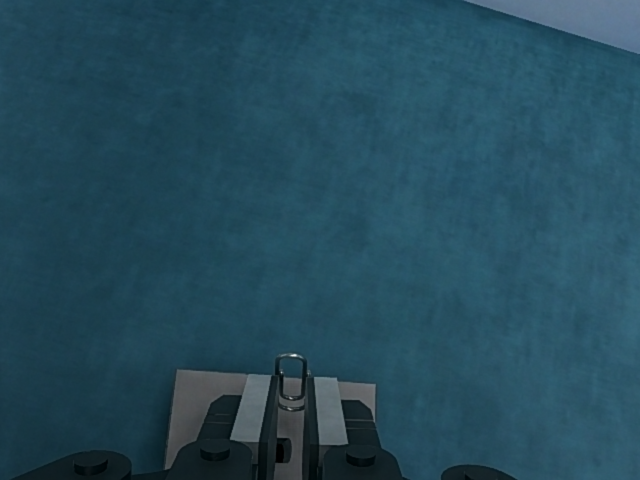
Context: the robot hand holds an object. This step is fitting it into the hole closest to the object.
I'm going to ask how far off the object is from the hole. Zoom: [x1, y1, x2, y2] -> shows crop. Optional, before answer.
[210, 310, 380, 480]
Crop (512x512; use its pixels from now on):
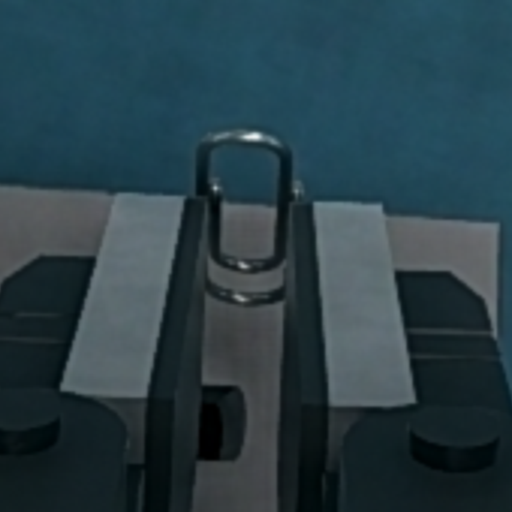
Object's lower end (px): x=245, y=301
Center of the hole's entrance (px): x=166, y=419
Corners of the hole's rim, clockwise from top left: x=89, y=376, x=248, y=386, x=243, y=462, x=83, y=453
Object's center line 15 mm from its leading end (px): x=247, y=219
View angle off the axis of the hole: 6.3°
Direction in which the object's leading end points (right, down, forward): [-0.04, 0.61, 0.79]
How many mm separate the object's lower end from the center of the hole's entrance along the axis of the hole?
Hard to tell when looking along the axis: roughly 0 to 17 mm. A side view would settle it.
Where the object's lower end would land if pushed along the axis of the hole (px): x=240, y=306
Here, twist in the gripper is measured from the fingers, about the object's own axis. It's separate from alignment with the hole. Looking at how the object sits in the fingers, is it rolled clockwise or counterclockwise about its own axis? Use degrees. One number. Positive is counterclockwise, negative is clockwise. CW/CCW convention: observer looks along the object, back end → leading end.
-2.2
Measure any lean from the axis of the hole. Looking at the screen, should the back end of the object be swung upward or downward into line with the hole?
downward
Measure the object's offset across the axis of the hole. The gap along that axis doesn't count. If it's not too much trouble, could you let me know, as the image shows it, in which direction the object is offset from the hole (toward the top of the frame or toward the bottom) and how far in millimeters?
Toward the top of the frame, 9.0 mm
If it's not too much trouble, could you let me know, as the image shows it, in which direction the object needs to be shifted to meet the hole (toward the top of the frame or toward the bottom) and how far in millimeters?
Toward the bottom of the frame, 9.0 mm
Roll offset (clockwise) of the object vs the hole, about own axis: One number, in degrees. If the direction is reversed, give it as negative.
2.5
